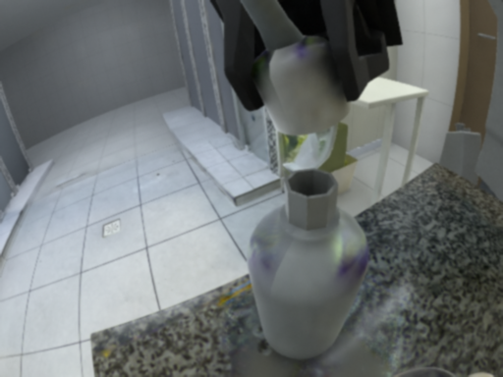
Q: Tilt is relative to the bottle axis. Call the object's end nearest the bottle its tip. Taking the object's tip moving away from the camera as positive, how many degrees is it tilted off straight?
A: 10°
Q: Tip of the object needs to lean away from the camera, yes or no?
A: No
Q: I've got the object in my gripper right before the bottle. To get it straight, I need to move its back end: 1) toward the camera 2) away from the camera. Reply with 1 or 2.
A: 2
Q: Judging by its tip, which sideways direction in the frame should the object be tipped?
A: Left
